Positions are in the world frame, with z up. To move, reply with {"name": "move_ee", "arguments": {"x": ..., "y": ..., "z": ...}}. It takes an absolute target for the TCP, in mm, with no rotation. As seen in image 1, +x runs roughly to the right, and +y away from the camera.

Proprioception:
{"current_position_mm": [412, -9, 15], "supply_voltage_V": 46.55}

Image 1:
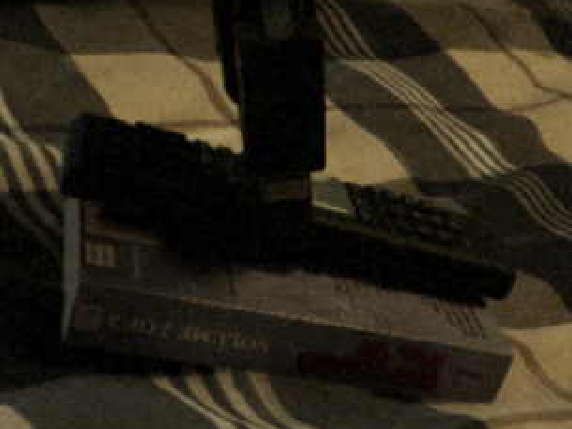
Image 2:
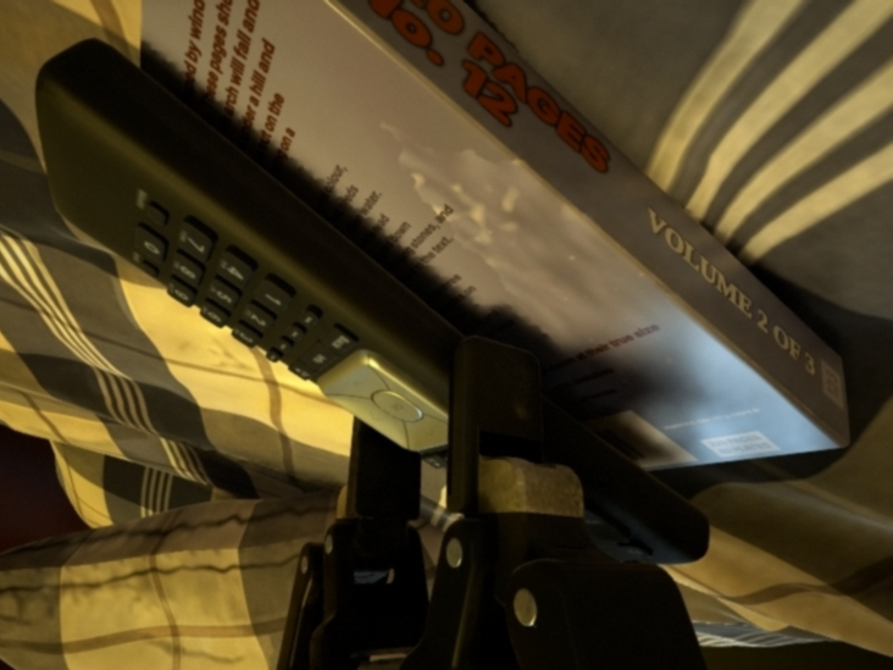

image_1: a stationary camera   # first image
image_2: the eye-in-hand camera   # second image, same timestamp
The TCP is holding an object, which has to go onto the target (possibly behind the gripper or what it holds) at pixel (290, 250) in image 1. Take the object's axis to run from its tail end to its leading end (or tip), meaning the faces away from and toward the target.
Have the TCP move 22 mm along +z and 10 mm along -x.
{"name": "move_ee", "arguments": {"x": 402, "y": -9, "z": 37}}
